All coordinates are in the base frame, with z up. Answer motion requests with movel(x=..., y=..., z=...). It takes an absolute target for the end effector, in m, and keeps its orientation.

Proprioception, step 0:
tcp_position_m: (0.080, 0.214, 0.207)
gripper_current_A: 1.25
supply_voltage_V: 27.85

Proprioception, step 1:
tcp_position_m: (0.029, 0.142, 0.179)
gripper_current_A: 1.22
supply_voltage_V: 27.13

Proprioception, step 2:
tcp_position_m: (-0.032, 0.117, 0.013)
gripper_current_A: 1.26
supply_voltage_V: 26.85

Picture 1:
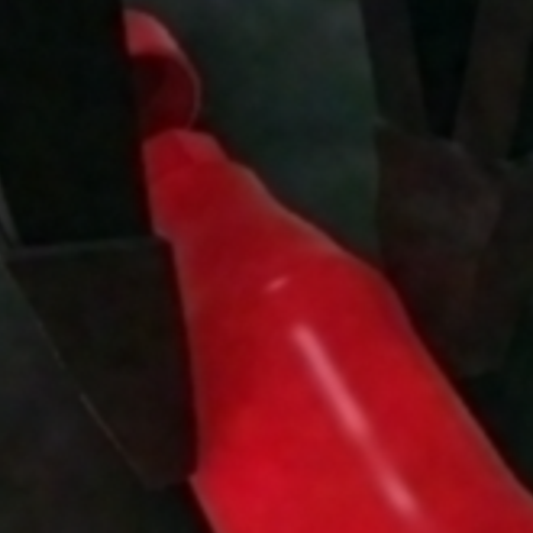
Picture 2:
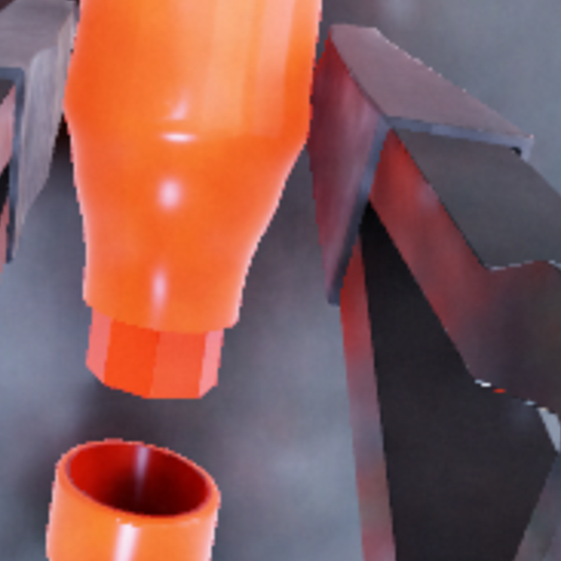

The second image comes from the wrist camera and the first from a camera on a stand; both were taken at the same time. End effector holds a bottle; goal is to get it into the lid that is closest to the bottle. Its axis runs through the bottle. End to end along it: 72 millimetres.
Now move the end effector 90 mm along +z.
movel(x=-0.032, y=0.117, z=0.103)
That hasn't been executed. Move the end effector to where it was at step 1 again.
movel(x=0.029, y=0.142, z=0.179)
